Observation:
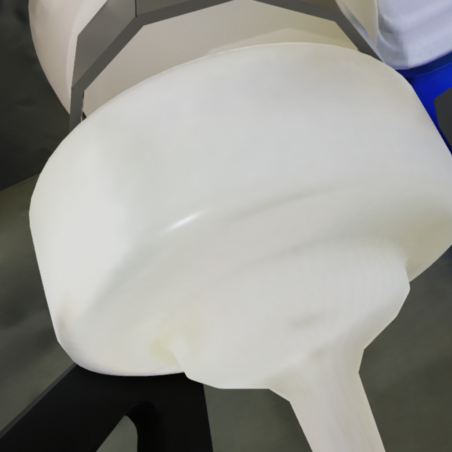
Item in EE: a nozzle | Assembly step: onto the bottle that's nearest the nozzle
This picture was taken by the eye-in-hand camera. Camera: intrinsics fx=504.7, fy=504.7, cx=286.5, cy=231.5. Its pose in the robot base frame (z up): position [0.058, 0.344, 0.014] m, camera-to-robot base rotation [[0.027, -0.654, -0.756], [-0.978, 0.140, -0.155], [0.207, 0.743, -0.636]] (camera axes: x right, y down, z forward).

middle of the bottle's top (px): [241, 153]
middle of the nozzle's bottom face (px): [245, 191]
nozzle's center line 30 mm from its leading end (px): [327, 393]
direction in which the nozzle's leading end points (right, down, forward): [-0.36, -0.84, 0.39]
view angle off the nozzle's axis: 61 deg
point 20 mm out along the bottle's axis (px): [264, 253]
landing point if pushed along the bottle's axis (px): [237, 154]

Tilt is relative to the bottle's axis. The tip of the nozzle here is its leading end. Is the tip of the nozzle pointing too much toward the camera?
Yes

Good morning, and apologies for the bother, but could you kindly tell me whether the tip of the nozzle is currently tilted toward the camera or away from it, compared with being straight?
Toward

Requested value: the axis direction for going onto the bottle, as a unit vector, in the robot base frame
[0.00, 0.00, -1.00]

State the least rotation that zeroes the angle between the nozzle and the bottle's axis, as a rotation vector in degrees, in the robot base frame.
[-10, 14, 0]

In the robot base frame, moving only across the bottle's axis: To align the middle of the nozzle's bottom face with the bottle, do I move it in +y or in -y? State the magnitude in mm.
-y, 1 mm

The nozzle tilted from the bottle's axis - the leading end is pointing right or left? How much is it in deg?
left, 8 deg

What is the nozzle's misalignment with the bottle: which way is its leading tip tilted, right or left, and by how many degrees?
Left, 8 degrees

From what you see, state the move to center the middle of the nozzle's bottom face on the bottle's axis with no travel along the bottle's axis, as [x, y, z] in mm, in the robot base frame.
[0.0, -0.7, 0.0]
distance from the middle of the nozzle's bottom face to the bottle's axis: 1 mm
